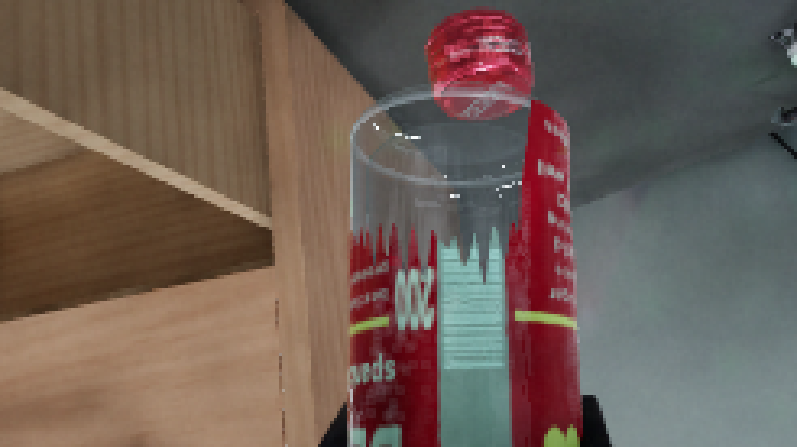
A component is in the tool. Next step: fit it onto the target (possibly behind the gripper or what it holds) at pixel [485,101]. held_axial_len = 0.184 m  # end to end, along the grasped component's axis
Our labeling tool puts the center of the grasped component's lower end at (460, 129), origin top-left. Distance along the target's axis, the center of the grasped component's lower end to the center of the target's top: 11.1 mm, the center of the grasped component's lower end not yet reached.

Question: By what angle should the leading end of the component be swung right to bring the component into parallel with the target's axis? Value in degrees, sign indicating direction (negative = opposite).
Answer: -6
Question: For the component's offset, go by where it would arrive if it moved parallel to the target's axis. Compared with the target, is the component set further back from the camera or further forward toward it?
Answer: Further forward
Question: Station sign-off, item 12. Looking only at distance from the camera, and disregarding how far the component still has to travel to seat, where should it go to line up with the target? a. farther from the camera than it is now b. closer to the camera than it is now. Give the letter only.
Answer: a
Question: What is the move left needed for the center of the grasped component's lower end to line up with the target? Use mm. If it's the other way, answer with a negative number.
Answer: -7.6
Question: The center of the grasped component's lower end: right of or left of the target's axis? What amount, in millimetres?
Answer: Left, 7.6 mm
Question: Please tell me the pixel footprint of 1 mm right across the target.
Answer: 3.7
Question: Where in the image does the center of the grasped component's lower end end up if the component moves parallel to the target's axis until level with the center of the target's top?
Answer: (454, 90)
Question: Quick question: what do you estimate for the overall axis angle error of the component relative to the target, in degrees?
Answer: 6 degrees
